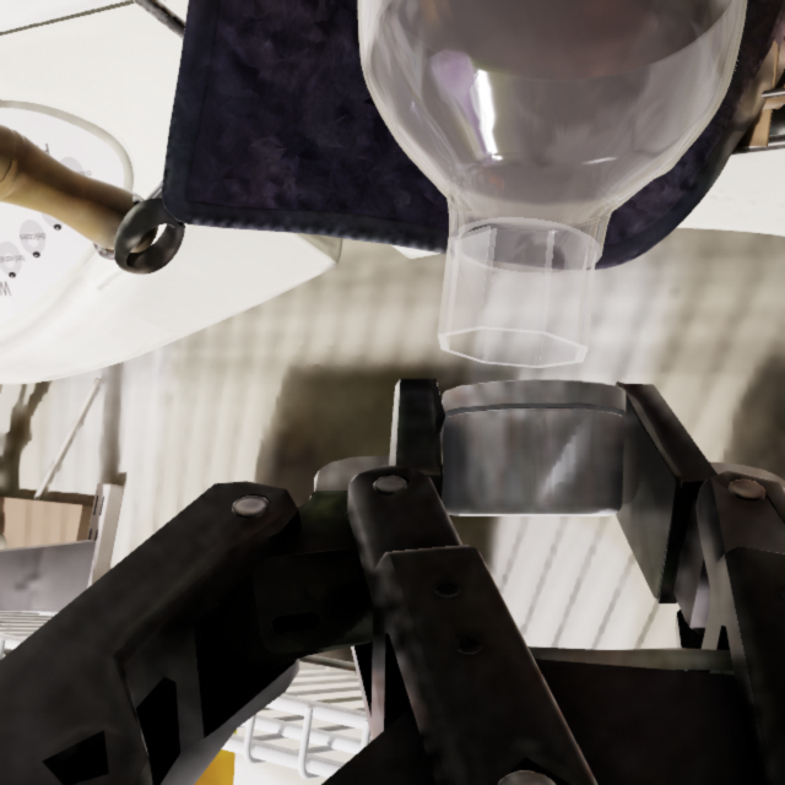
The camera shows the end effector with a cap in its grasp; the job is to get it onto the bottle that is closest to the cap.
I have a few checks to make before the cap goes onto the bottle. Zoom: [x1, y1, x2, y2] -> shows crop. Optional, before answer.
[300, 260, 630, 590]
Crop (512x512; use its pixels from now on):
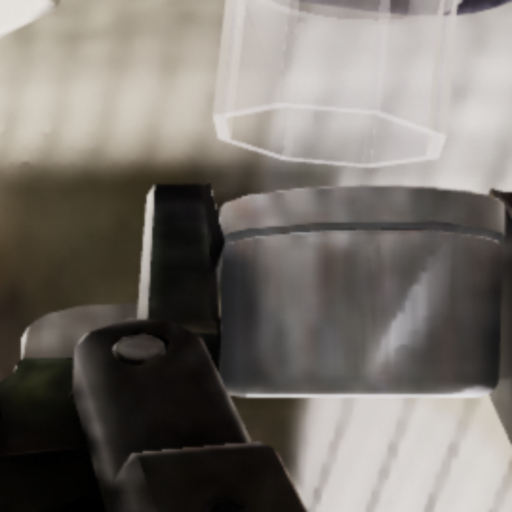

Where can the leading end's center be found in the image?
[359, 207]

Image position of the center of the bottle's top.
[328, 138]

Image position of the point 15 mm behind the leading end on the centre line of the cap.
[362, 344]

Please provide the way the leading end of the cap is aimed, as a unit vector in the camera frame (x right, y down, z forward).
[0.00, -0.99, 0.14]

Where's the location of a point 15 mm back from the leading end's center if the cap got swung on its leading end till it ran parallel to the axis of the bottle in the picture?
[346, 342]

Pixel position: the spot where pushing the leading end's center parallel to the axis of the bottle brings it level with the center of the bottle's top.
[365, 148]

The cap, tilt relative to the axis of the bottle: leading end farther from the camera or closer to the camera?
closer

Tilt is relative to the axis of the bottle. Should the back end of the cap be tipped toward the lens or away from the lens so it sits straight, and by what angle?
Toward the lens, 4°

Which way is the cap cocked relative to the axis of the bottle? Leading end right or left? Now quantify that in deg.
7° left

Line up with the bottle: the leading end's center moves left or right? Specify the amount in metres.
0.0041 m left

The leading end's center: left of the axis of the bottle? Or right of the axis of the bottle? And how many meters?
0.0041 m right

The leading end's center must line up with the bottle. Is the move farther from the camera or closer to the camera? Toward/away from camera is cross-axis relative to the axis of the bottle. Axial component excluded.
closer

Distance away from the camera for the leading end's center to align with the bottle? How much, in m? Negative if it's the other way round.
-0.0027
